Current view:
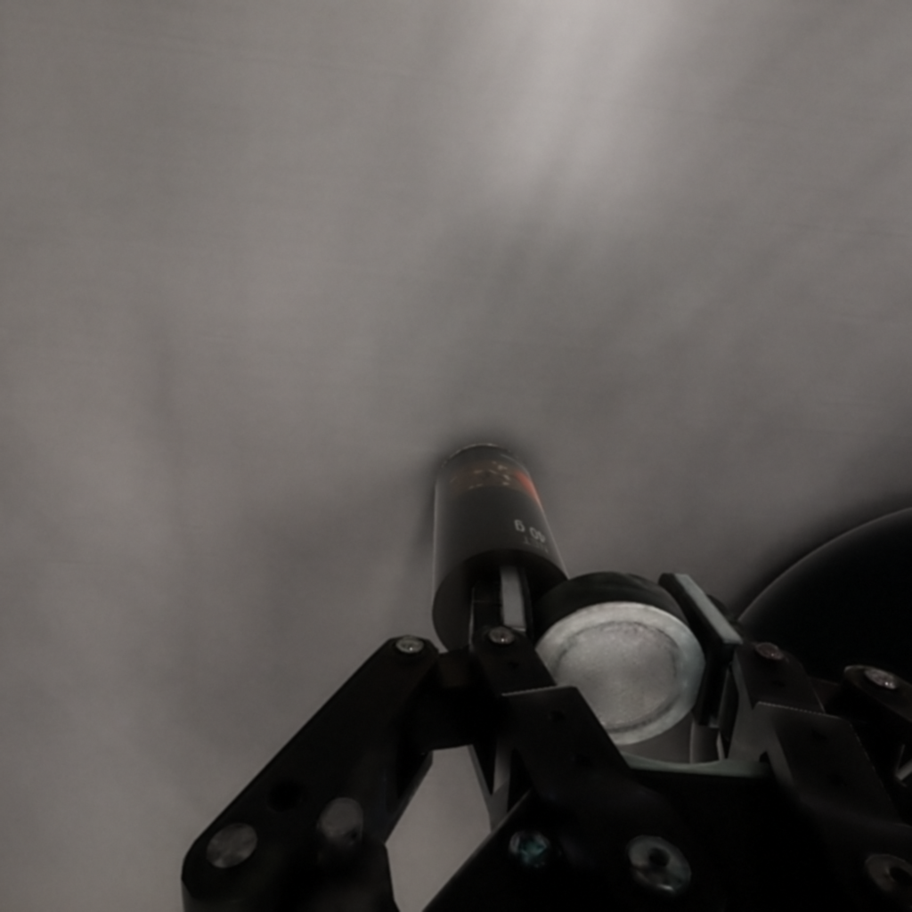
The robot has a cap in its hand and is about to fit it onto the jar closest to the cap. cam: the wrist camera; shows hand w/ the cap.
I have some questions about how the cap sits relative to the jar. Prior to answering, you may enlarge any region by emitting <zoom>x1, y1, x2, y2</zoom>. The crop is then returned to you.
<zoom>320, 310, 850, 840</zoom>
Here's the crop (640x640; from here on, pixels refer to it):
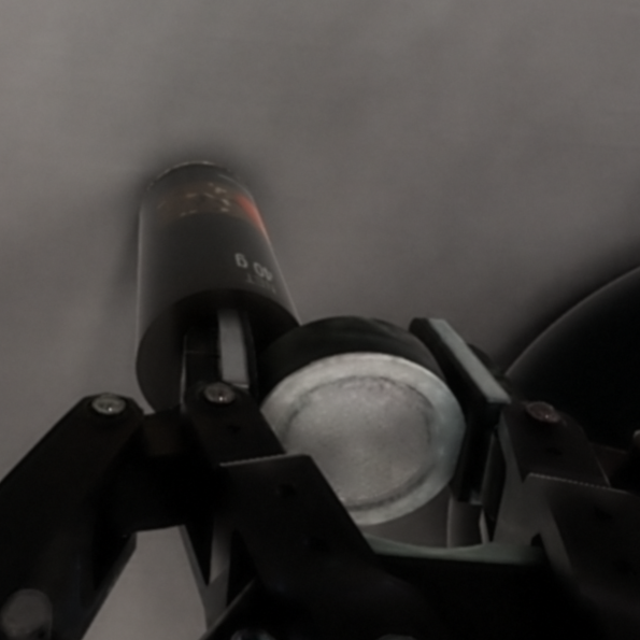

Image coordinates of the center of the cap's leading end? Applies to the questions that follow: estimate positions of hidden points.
(341, 400)

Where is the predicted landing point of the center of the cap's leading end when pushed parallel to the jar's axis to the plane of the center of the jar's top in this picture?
(320, 349)

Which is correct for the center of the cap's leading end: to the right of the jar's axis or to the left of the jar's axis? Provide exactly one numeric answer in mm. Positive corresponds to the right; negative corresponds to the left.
22.4

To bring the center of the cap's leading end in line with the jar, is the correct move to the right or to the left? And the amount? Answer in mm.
Left, 22.4 mm

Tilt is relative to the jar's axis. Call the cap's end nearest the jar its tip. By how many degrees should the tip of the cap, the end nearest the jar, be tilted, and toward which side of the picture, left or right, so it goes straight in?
2.8° to the left

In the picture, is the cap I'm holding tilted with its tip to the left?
No

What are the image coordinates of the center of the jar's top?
(223, 365)

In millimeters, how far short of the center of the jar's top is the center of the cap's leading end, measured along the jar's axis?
18.5 mm

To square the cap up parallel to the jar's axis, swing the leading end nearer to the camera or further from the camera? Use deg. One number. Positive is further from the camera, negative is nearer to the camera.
1.3

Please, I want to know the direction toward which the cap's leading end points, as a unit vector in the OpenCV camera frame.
[0.02, -0.37, 0.93]

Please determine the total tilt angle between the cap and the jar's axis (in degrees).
3.1 degrees
